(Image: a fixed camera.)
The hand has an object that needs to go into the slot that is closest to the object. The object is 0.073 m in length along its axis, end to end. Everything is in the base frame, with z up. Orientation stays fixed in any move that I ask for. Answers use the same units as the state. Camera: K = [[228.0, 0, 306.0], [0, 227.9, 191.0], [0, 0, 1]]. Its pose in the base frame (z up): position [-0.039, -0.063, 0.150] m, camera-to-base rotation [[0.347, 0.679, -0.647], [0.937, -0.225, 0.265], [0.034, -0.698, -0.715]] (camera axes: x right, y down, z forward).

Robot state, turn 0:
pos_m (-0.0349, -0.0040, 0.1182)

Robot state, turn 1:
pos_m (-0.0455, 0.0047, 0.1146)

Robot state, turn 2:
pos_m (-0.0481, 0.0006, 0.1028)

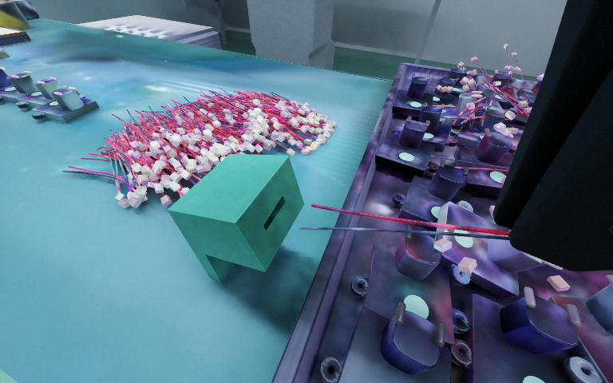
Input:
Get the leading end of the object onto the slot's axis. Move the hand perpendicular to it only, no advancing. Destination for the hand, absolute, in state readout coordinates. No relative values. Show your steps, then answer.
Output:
Now at (-0.0481, 0.0006, 0.1028)
Move by (0.0024, -0.0043, 0.0049)
x: -0.0481 + 0.0024 = -0.0457
y: 0.0006 - 0.0043 = -0.0037
z: 0.1028 + 0.0049 = 0.1077
So: (-0.0457, -0.0037, 0.1077)
